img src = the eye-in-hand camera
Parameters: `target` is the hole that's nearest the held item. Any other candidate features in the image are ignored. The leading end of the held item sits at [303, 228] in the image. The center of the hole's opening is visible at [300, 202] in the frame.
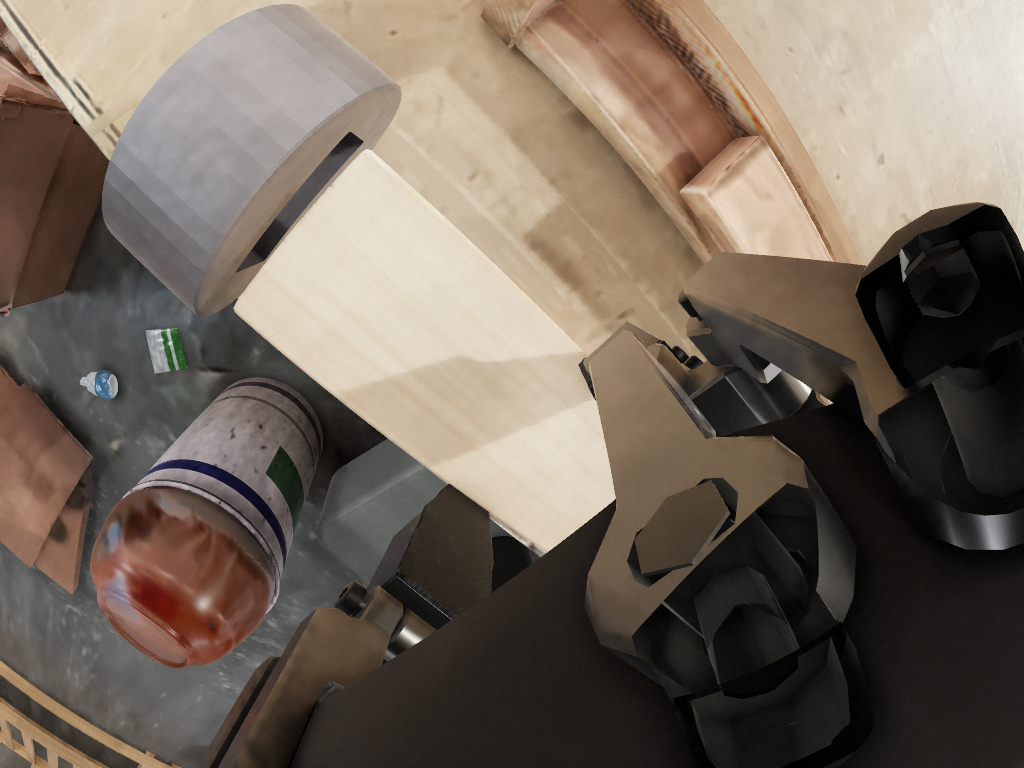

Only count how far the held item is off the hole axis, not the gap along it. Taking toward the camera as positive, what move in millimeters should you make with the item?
-22.1 mm
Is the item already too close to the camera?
Yes
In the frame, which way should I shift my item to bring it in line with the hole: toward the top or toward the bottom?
top
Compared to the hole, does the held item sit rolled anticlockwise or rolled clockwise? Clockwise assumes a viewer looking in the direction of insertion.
Clockwise
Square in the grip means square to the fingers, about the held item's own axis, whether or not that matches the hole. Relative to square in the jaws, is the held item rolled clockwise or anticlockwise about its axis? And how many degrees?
Clockwise, 8.3 degrees
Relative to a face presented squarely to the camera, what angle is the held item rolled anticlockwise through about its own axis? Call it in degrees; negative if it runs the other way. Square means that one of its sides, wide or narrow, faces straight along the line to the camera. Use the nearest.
+6.3
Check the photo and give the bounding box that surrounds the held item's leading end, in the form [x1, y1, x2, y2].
[229, 145, 372, 309]
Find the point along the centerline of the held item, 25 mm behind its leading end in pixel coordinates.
[379, 294]
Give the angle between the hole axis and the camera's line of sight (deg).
78.2 degrees
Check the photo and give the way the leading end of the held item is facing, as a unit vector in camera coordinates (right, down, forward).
[-0.70, -0.62, -0.35]
